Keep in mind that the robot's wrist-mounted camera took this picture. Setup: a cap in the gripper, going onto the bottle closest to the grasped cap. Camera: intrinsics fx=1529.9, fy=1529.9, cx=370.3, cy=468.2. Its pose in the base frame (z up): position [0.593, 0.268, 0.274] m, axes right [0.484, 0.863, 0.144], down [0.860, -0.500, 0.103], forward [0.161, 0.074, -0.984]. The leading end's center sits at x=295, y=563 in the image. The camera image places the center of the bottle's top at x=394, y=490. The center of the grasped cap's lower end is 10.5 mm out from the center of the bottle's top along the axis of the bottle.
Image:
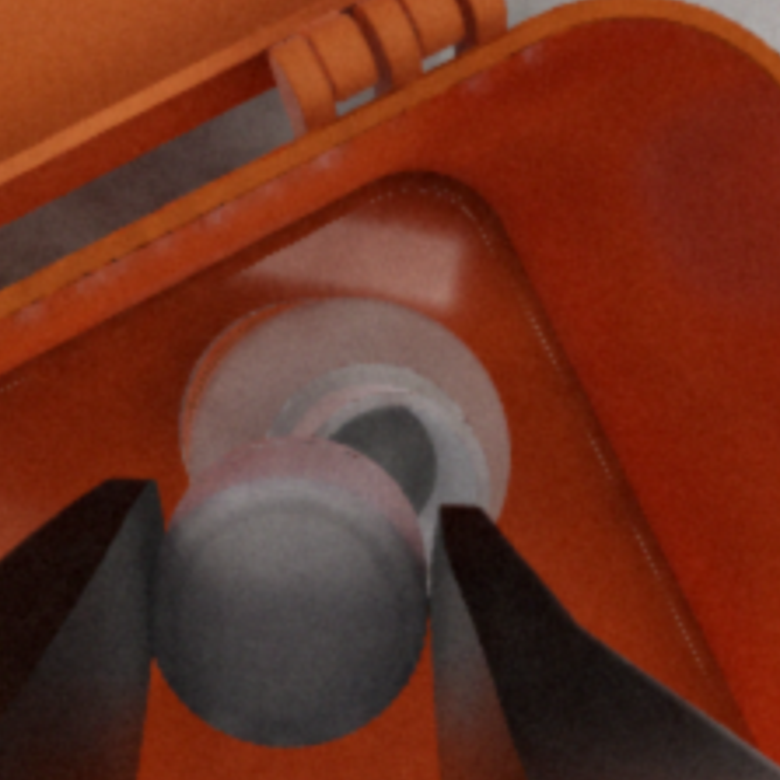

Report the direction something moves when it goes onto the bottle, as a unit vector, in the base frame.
[0.00, 0.00, -1.00]

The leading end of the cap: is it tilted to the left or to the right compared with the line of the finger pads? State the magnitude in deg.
0°

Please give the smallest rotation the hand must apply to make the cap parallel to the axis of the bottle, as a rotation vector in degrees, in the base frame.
[-9, -1, 0]

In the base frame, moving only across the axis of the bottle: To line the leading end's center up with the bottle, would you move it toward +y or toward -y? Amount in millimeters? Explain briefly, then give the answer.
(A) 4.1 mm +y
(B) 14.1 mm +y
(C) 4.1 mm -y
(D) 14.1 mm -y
Move to the right ≈ 12.5 mm, along [0.49, 0.87, 0.00]
Move toward the bottom of the picture ≈ -6.5 mm, along [0.87, -0.49, 0.00]
y: 12.5 × 0.87 + -6.5 × -0.49 = 14.1 mm
So: B

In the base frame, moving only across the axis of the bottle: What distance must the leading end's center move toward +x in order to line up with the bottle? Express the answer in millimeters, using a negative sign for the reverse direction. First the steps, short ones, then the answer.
Move to the right ≈ 12.5 mm, along [0.49, 0.87, 0.00]
Move toward the bottom of the picture ≈ -6.5 mm, along [0.87, -0.49, 0.00]
x: 12.5 × 0.49 + -6.5 × 0.87 = 0.5 mm
So: +0.5

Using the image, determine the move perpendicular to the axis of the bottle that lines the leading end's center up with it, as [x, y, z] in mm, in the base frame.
[0.5, 14.1, 0.0]

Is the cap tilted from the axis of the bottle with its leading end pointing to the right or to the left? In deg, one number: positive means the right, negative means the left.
+8

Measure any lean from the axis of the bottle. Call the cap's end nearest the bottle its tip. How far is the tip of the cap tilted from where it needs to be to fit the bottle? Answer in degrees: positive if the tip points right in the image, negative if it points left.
+8°

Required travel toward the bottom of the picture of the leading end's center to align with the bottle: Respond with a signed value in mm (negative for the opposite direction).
-6.5

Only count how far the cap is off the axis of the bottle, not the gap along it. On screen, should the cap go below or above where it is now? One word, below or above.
above

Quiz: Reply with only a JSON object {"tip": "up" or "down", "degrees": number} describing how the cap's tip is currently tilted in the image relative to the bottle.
{"tip": "up", "degrees": 5}

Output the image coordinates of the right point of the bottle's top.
x=492, y=489

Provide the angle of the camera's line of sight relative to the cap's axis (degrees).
15°

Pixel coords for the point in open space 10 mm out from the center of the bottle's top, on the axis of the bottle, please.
x=408, y=501

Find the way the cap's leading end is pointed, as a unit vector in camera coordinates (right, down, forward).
[-0.01, -0.19, 0.98]

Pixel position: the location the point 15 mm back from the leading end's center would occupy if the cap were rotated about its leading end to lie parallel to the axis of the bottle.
x=309, y=588

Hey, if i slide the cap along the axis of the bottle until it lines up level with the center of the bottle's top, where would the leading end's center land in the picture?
x=286, y=548

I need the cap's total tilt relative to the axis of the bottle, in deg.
9°
